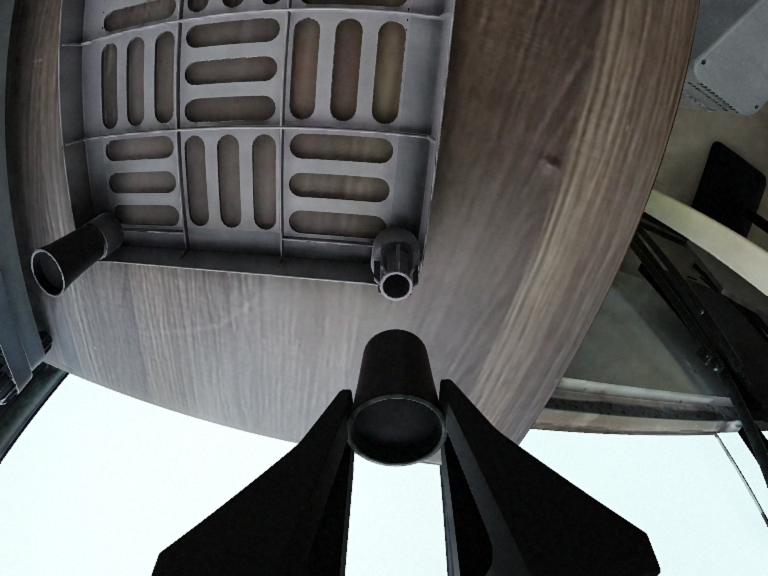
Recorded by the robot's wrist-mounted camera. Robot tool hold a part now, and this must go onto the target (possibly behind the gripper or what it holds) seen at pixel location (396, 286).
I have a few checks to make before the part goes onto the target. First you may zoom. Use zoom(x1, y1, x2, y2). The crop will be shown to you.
zoom(290, 210, 540, 460)
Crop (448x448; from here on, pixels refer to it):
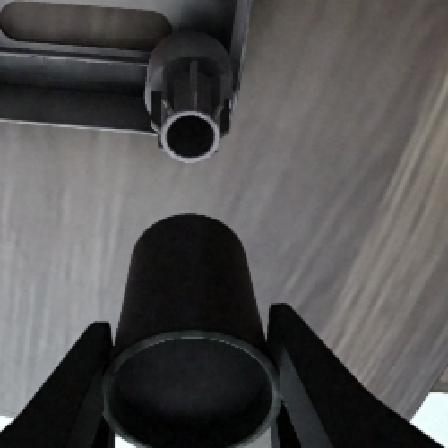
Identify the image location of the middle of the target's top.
(190, 136)
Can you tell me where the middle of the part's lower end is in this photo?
(188, 260)
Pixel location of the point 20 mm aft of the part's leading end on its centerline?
(189, 321)
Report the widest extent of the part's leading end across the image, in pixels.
114
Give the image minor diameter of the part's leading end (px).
95
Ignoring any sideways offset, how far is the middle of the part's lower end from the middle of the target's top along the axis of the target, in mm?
36 mm
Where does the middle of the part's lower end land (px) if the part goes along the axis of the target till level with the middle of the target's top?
(187, 167)
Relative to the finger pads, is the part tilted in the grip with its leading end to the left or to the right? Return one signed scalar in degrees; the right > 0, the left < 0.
0.2
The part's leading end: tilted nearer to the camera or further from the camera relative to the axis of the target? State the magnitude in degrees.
6.3 degrees further
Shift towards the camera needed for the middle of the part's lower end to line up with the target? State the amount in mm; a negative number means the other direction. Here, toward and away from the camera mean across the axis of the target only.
8
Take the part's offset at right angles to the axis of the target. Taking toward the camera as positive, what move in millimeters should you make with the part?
8 mm
